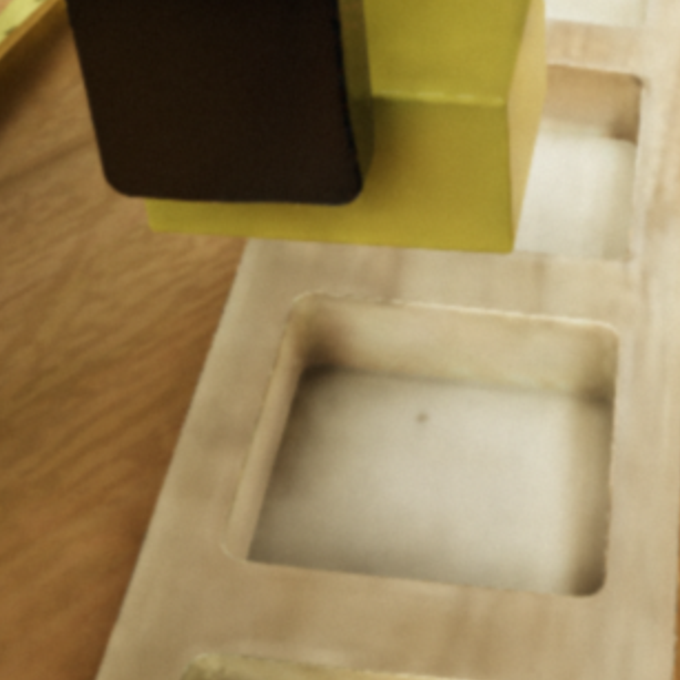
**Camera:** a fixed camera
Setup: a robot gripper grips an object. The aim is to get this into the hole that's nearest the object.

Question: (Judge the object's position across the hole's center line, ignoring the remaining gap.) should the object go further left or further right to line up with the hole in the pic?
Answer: further right
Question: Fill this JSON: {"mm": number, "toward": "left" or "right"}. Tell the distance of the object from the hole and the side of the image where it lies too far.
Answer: {"mm": 8, "toward": "left"}
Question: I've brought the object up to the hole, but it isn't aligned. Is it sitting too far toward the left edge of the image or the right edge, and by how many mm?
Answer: The left edge, 8 mm
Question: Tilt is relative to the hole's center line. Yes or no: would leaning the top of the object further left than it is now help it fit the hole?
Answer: no
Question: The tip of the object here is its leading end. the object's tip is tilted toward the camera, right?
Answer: yes
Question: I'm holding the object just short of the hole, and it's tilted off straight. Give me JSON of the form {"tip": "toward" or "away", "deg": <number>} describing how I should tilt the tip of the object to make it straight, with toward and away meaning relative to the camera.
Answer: {"tip": "away", "deg": 5.1}
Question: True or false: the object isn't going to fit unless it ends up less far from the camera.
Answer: True
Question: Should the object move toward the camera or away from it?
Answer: toward
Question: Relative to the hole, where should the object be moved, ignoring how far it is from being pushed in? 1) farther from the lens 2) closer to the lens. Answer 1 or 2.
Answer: 2
